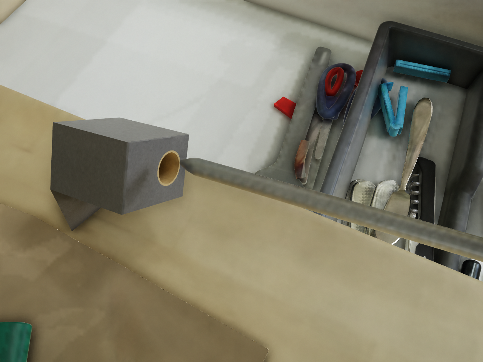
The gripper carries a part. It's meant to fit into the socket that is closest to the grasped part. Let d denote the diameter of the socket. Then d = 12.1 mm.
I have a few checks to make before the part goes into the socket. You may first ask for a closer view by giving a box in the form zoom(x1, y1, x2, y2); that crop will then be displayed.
zoom(120, 90, 250, 220)
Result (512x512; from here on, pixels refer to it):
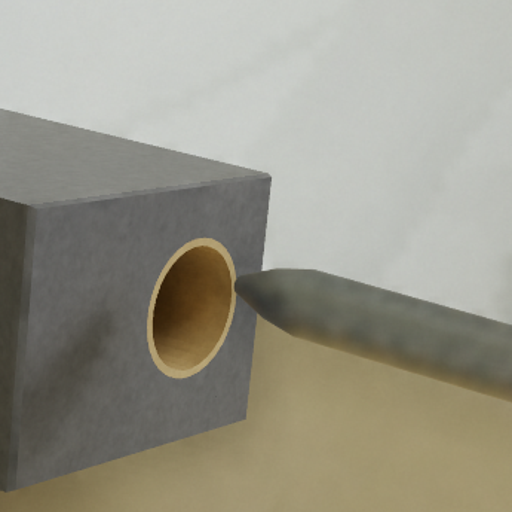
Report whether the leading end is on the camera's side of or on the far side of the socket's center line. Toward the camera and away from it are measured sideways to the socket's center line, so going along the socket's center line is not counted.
Camera's side
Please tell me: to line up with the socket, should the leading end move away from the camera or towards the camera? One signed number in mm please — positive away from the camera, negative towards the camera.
8.6
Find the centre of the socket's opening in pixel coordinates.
(193, 308)
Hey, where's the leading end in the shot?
(238, 284)
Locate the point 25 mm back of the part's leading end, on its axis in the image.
(478, 351)
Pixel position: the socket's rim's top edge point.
(210, 246)
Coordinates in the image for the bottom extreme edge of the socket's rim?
(175, 370)
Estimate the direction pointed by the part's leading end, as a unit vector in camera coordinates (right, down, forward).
[-0.86, -0.24, 0.46]
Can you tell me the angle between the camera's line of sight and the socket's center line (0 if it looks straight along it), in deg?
54.6°
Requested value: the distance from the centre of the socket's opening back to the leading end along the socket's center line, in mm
10.0 mm
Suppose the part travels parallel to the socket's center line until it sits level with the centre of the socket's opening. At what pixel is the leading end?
(149, 259)
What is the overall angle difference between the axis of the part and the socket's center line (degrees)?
0.3°
